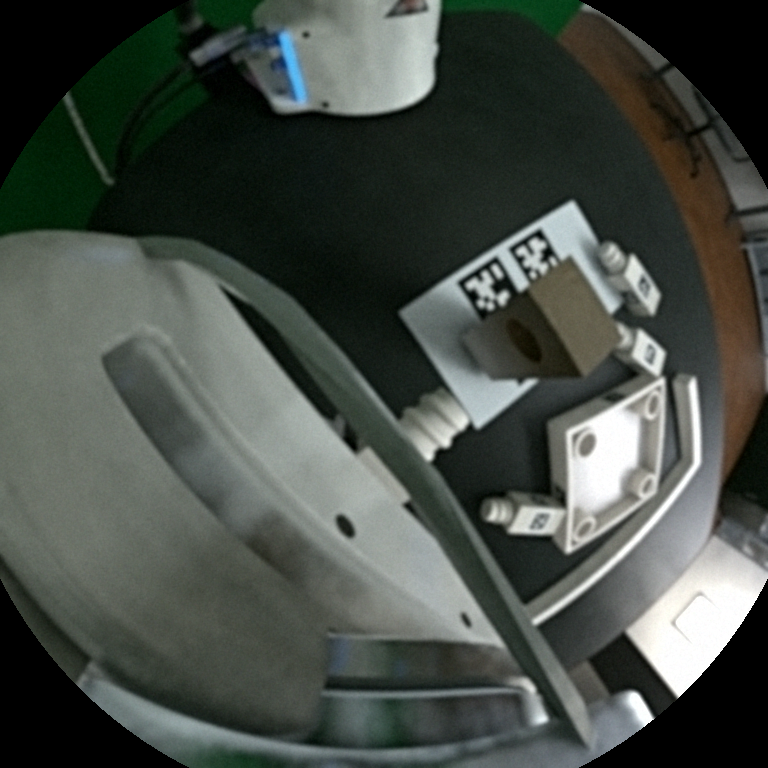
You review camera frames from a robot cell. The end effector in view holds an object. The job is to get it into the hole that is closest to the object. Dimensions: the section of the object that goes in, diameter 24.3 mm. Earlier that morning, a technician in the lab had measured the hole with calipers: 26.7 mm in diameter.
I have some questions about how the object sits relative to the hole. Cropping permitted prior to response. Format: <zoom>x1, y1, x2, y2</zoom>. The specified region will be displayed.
<zoom>360, 240, 640, 520</zoom>
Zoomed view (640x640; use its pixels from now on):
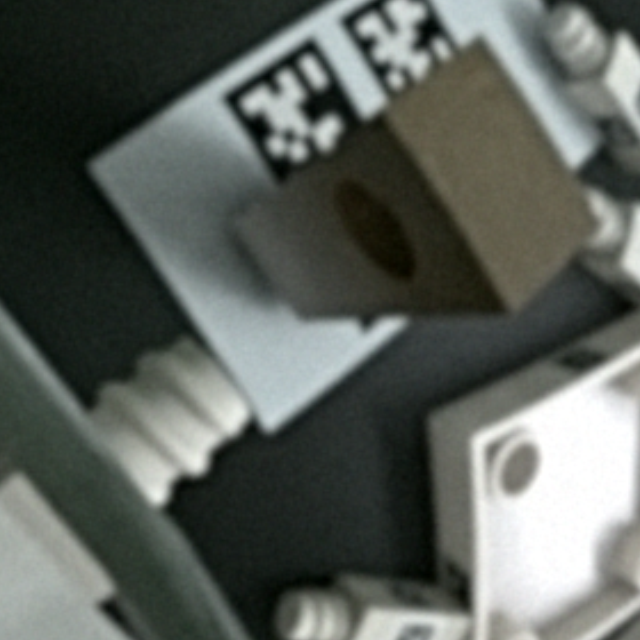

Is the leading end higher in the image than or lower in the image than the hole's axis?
lower

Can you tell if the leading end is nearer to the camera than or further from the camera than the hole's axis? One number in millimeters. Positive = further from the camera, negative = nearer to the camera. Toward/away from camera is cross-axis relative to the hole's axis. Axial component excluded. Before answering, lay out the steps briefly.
Leading end at (217, 376), hole at (374, 232)
Gap along the axis ≈ 47.7 mm
Pushed straight in, it lands at (396, 237)
Its miss has a component of 14.0 px nearer to the camera
Scale that way ≈ 1.94 px/mm
Offset = 14.0 / 1.94 = 7.2 mm
Answer: -7.2

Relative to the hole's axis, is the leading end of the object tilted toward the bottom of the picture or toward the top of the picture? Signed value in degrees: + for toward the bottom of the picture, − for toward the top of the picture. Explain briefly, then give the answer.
Leading end at (217, 376)
30 mm back along its center line: (96, 473)
If it were straight, that would be at (91, 467)
The difference has a component of 7.5 px toward the bottom of the picture
At about 5.14 px/mm, that's 7.5 / 5.14 = 1.5 mm
Its rear end leans asin(1.5 / 30) = 3° that way, so its leading end points toward the top of the picture
Answer: -3

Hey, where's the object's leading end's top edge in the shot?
(185, 336)

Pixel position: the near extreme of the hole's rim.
(395, 214)

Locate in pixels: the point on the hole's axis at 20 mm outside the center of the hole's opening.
(307, 285)

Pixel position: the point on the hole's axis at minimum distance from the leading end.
(203, 363)
